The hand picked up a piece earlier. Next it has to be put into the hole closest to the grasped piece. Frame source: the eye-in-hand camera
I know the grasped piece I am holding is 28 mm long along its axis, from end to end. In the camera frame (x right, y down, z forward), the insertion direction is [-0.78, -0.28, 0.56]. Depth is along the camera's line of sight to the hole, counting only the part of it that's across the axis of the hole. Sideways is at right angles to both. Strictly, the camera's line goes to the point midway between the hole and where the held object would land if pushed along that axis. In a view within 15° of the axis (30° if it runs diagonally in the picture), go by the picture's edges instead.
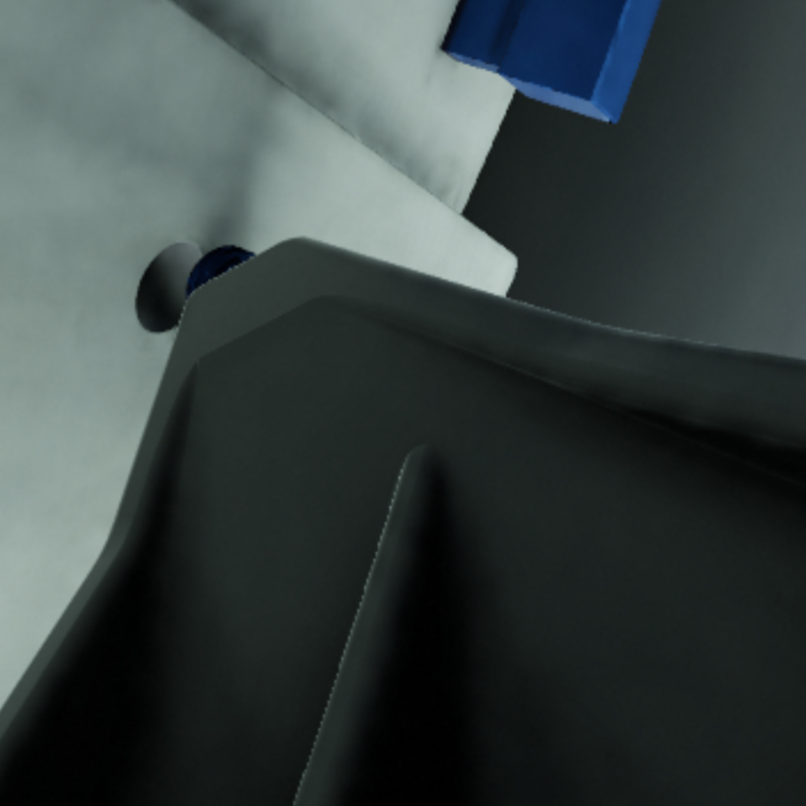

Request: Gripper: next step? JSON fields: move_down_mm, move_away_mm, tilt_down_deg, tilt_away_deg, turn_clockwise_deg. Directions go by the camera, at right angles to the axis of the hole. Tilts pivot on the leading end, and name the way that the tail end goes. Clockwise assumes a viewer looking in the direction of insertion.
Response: {"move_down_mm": 2.4, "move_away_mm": -3.9, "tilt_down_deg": -1, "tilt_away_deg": 25, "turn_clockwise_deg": 0}
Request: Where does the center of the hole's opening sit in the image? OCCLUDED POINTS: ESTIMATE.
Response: (172, 288)
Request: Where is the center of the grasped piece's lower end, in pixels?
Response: (222, 285)
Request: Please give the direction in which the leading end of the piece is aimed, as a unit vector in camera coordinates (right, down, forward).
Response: [-0.52, -0.11, 0.85]
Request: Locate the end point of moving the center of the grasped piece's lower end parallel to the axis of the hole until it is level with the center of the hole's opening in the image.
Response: (204, 276)
